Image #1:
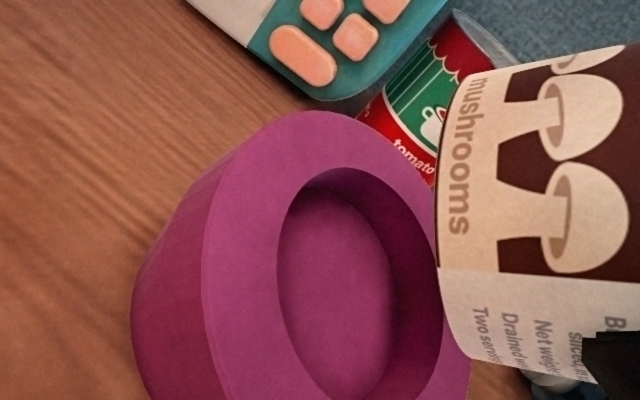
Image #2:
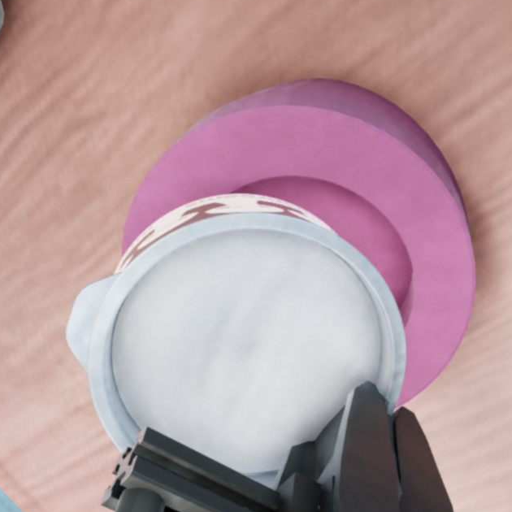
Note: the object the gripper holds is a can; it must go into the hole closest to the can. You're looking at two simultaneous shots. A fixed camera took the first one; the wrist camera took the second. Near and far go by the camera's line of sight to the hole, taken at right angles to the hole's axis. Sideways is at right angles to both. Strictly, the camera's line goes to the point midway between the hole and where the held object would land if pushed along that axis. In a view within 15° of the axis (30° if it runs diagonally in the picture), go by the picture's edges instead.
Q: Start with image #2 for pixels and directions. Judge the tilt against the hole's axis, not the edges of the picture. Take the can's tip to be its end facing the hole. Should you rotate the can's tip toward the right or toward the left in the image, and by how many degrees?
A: Toward the right, 11°

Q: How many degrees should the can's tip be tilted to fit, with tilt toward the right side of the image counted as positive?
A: 11°

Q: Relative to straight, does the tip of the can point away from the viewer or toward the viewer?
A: away

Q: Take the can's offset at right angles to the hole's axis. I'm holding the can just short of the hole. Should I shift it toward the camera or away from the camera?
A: I should shift it away from the camera.

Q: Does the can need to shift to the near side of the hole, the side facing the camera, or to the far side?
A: far

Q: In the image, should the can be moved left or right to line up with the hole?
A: Right

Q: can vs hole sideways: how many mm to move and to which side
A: 11.3 mm, right

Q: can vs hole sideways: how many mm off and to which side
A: 11.3 mm, left
